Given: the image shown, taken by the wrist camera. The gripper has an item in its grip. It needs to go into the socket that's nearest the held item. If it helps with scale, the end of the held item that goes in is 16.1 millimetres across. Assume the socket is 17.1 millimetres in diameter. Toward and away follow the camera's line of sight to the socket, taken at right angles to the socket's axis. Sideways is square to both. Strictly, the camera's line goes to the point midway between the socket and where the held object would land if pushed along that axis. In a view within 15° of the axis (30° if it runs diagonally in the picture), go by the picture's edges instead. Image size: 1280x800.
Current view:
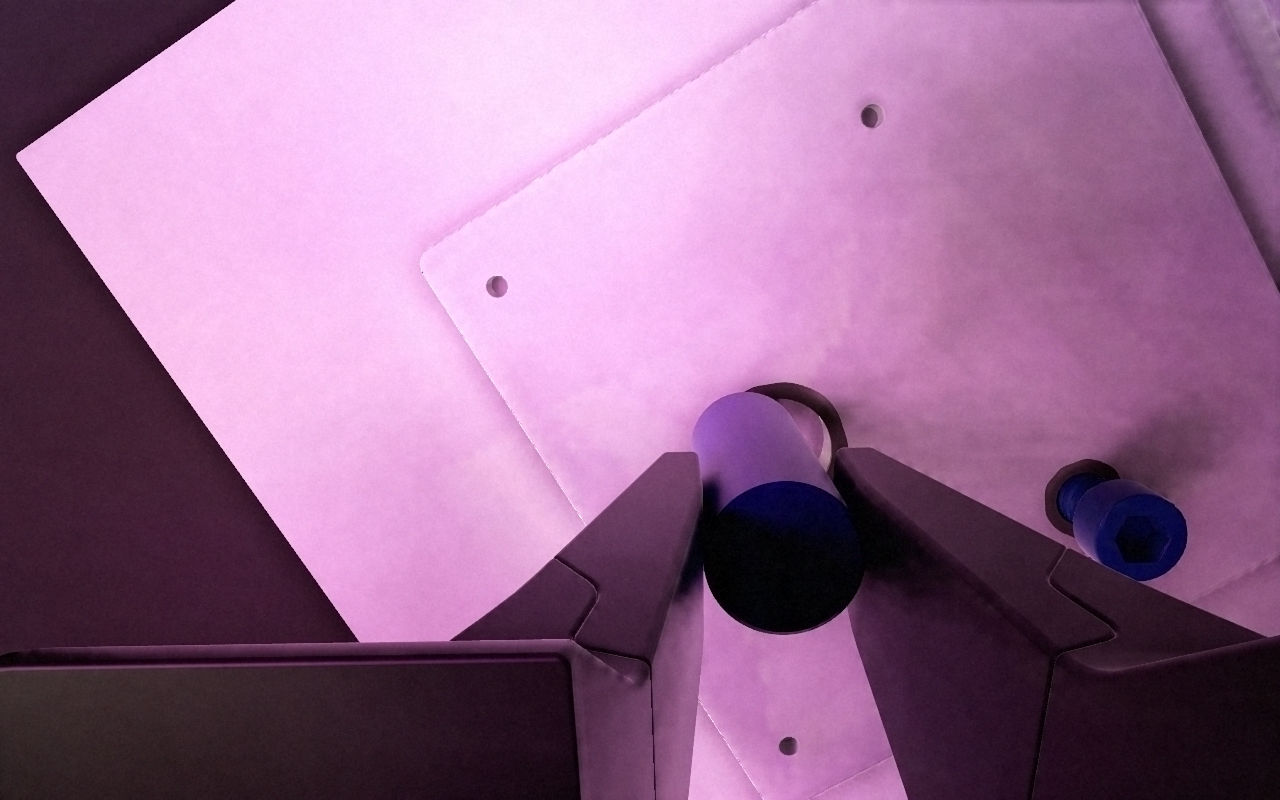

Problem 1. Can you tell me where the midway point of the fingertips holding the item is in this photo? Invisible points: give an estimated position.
(753, 493)

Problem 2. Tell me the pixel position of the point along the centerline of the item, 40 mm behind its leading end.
(775, 530)

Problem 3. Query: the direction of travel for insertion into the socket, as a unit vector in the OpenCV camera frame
[0.03, -0.20, 0.98]

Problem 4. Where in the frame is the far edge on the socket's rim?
(796, 500)

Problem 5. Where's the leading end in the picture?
(744, 444)

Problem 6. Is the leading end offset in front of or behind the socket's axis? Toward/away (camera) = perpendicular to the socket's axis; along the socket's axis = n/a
In front

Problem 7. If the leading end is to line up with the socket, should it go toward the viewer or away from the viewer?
Away

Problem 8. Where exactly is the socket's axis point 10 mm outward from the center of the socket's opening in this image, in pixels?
(785, 468)

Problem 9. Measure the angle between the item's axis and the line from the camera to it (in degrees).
14°

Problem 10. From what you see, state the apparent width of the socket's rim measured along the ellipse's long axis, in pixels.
110 px

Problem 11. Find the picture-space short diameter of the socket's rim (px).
103 px

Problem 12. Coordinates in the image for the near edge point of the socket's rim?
(758, 402)

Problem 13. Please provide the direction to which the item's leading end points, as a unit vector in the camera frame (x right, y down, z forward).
[0.02, -0.19, 0.98]

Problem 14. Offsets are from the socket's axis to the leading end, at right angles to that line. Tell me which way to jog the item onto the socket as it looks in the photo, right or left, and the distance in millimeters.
Right, 4.2 millimeters

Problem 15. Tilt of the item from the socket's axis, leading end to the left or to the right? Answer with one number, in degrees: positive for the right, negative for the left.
0

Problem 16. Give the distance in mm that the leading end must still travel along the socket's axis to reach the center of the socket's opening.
7.2 mm

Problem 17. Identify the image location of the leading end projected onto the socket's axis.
(783, 463)

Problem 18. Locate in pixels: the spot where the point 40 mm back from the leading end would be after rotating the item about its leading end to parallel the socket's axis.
(774, 534)

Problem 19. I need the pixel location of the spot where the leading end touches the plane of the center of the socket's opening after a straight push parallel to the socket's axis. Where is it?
(741, 432)

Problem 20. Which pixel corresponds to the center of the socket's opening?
(777, 451)
